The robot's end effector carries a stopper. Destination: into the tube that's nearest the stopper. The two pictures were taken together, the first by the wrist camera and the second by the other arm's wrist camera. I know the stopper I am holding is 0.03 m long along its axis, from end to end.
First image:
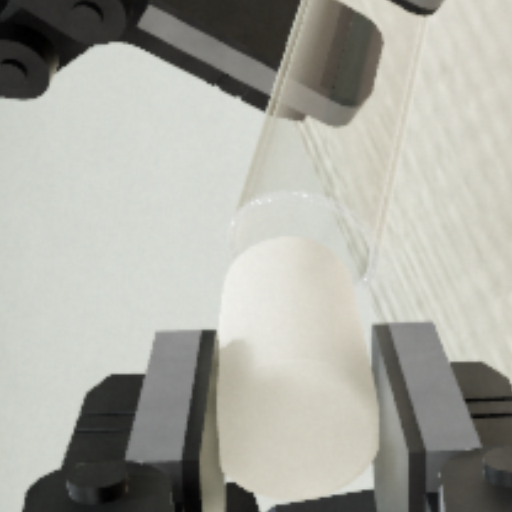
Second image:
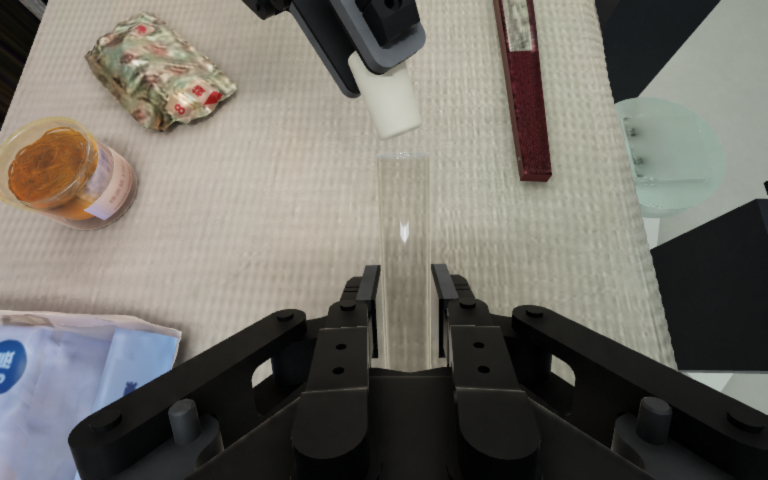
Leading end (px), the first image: [288, 288]
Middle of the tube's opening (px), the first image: [302, 253]
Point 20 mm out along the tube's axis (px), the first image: [271, 369]
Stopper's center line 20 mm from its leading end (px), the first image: [292, 383]
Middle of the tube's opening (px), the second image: [402, 153]
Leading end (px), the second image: [401, 133]
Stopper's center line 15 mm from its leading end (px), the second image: [387, 92]
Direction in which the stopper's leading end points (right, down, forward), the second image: [0.34, 0.92, 0.18]
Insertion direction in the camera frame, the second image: [0.04, 0.96, 0.28]
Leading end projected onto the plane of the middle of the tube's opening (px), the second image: [402, 153]
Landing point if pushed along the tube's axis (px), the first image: [298, 249]
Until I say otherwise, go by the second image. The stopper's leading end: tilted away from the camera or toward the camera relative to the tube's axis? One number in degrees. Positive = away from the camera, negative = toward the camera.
-4.6
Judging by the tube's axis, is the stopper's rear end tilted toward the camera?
No
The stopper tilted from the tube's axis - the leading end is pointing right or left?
Right
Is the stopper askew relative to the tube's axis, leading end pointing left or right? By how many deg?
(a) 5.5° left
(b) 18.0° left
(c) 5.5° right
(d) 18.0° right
d
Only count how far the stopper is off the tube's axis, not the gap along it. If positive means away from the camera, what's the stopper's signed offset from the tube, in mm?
-1 mm
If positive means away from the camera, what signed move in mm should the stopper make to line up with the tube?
+1 mm
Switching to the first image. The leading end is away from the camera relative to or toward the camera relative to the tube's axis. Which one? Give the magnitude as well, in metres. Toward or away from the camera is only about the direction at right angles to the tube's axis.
0.000 m
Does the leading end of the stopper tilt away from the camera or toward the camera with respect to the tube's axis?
Away
